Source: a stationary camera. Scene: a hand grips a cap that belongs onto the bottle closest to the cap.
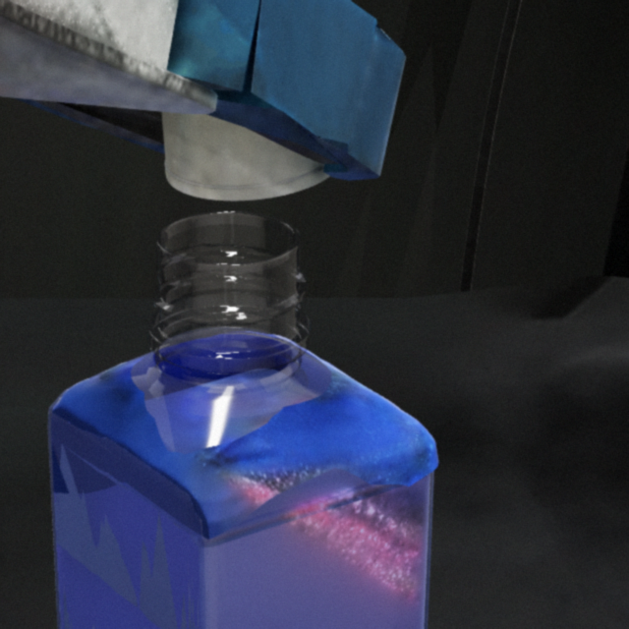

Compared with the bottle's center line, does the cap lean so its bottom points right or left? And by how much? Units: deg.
5° right
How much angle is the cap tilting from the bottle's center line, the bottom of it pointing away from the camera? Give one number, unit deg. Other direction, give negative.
1
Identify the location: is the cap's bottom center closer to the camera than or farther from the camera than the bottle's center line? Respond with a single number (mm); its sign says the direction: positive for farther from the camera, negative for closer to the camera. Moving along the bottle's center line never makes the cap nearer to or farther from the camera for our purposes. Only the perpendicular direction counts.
4.1
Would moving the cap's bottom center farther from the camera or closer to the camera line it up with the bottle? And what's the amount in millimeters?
4.1 mm closer
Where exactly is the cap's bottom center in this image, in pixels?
[253, 166]
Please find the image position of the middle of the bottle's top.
[228, 236]
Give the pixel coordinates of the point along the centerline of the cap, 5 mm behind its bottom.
[251, 146]
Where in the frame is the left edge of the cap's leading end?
[165, 174]
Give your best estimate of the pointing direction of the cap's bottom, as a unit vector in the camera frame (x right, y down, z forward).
[0.09, 0.90, 0.44]
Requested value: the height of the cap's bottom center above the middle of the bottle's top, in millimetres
15.7
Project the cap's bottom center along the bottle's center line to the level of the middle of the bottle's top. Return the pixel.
[254, 229]
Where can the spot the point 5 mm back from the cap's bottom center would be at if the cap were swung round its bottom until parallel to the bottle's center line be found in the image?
[253, 145]
